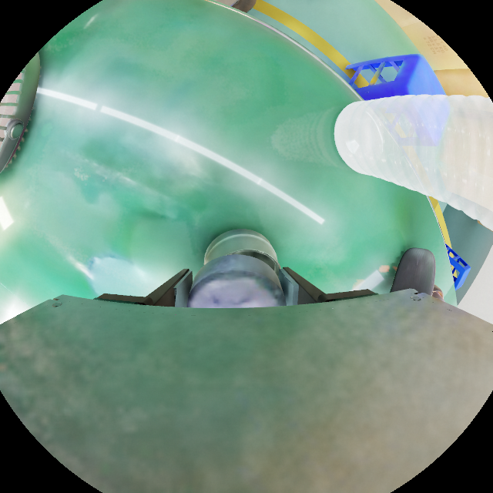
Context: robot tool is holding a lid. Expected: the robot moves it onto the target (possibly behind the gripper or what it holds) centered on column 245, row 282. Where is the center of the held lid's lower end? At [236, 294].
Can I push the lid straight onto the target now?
Not yet. Tilt the lid's tail end 6° right and 4° to the far side, pivoting on its leading end. Shift the lid 8.1 mm right and 1.7 mm to the far side. Then guide it straight on.
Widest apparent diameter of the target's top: 77 px
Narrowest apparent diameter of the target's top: 60 px
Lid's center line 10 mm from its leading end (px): [236, 303]
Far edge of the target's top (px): [250, 308]
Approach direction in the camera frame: [-0.17, -0.46, 0.87]
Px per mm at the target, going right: 1.3
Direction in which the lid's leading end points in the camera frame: [-0.05, -0.42, 0.91]
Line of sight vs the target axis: 39°
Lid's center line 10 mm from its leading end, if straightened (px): [238, 304]
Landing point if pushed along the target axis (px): [234, 283]
